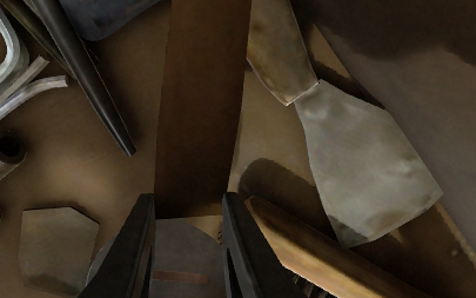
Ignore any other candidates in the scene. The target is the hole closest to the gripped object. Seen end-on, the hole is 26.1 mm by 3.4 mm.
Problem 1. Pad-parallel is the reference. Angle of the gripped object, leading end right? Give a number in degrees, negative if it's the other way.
-3
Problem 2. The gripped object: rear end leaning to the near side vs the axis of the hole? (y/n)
yes
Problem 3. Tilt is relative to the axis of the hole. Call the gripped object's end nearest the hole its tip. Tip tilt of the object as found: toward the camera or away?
As found, the tip is tilted 15° away from the camera.
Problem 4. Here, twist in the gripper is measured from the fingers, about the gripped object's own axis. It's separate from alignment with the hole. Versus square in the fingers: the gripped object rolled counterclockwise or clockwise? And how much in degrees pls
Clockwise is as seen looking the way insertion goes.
counterclockwise, 6 degrees
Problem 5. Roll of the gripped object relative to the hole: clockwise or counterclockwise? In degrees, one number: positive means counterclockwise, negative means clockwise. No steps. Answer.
6
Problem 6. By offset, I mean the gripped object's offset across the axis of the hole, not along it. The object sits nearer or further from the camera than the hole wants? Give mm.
Further, 1.9 mm.
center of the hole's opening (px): (164, 275)
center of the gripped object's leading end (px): (187, 216)
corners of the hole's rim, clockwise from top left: (129, 268), (199, 274), (200, 283), (128, 277)
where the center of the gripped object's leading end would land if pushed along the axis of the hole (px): (182, 273)
